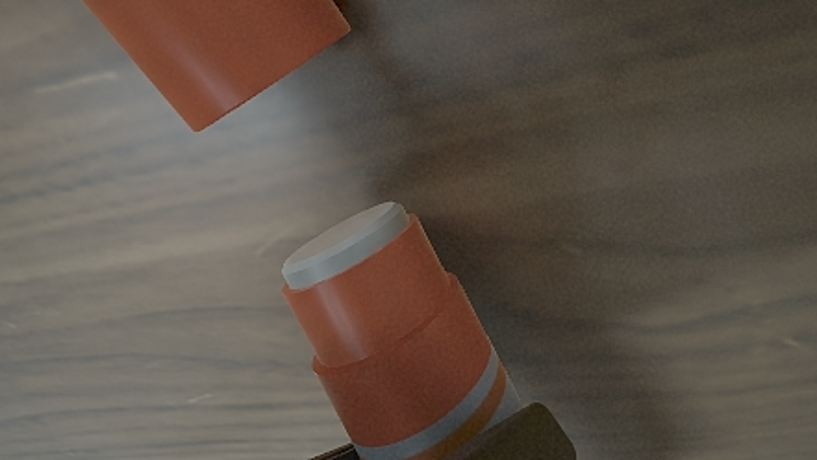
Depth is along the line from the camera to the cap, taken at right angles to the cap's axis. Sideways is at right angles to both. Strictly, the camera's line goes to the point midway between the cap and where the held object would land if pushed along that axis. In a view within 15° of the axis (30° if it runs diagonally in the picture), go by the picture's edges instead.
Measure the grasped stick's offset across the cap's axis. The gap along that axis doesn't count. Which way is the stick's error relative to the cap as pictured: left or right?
Left

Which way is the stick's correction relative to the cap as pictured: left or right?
Right

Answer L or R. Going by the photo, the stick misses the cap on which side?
L

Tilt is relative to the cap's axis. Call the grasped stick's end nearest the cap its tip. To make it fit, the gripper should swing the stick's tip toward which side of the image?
Left

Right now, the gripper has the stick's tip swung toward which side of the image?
Right

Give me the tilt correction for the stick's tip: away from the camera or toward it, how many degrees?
Toward the camera, 11°
